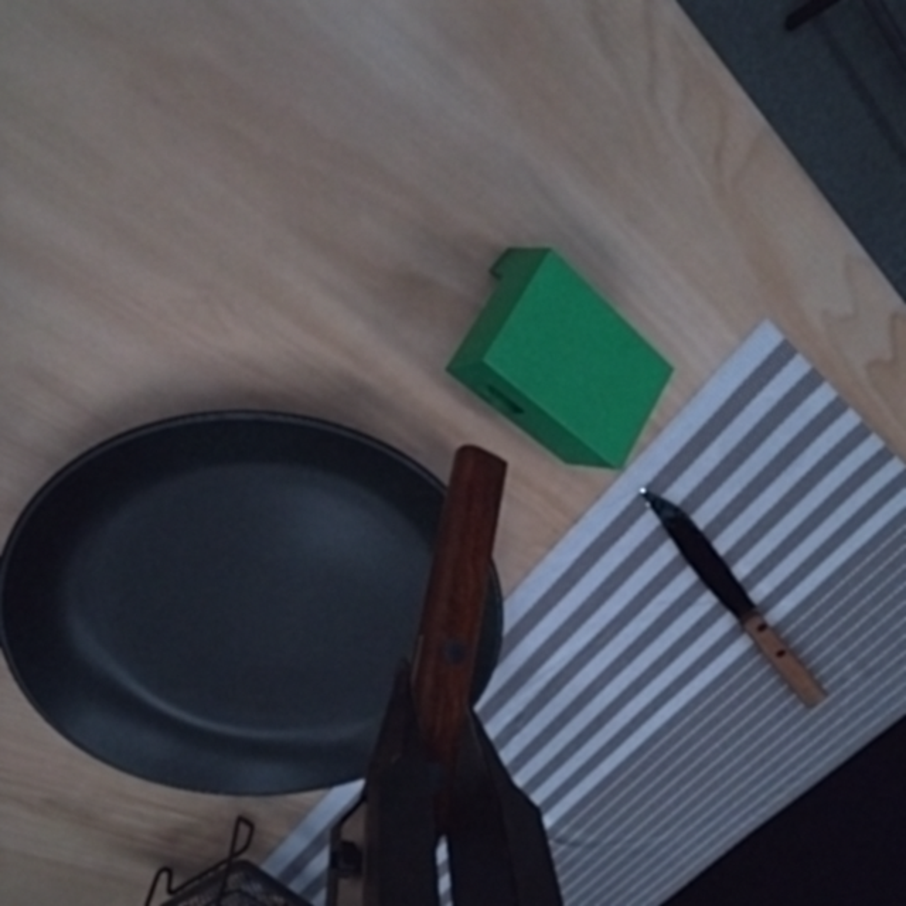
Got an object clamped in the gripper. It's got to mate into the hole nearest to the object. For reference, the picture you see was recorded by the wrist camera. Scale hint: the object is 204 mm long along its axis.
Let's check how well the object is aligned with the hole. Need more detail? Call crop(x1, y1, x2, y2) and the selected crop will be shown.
crop(260, 350, 590, 680)
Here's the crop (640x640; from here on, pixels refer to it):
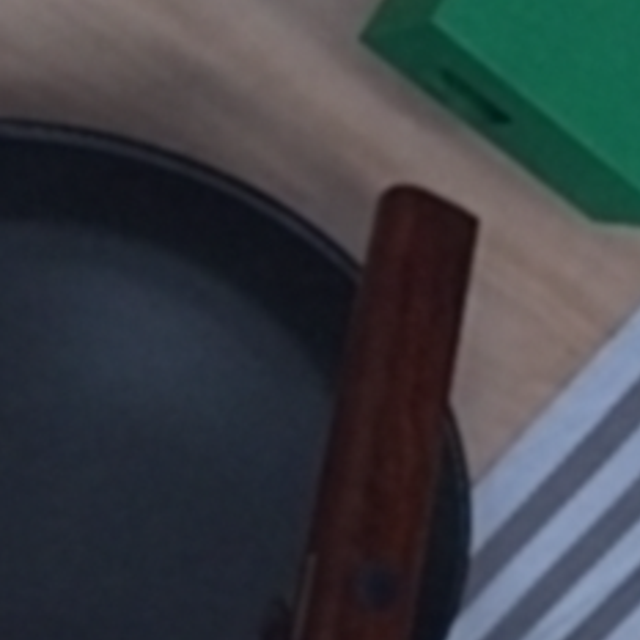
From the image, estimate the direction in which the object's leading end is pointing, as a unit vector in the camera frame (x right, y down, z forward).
[0.18, -0.82, 0.55]
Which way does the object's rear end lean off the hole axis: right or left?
right
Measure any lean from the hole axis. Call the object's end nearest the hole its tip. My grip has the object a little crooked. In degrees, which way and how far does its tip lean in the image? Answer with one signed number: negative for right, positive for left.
16.2°
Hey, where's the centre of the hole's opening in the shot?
(461, 94)
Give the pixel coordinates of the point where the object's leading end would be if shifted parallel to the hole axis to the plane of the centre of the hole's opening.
(483, 109)
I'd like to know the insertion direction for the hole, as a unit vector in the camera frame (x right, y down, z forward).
[0.51, -0.84, 0.18]
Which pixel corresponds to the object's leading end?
(427, 205)
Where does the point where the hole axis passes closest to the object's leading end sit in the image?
(404, 190)
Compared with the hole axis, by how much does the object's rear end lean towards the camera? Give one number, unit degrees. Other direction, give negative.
23.7
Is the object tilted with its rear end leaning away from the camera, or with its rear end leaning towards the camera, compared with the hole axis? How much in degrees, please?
23.7° towards
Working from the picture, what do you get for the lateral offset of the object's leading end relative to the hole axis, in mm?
5
